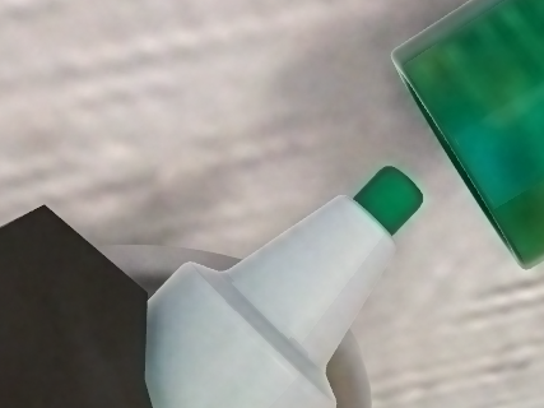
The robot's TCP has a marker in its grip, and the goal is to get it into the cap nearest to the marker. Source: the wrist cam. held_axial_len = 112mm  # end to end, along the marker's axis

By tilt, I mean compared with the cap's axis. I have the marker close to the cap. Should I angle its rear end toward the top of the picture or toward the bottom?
Top
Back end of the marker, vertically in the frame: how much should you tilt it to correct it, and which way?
14.9°, up
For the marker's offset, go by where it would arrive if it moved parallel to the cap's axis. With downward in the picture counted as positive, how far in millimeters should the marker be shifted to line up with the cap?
+0.7 mm
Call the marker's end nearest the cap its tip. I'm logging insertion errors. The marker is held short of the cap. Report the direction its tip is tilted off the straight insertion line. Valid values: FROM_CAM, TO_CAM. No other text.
FROM_CAM
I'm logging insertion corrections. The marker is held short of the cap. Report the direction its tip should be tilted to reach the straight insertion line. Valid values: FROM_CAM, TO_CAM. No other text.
TO_CAM
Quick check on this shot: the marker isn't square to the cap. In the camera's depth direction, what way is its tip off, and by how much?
Away from the camera, 9.3°
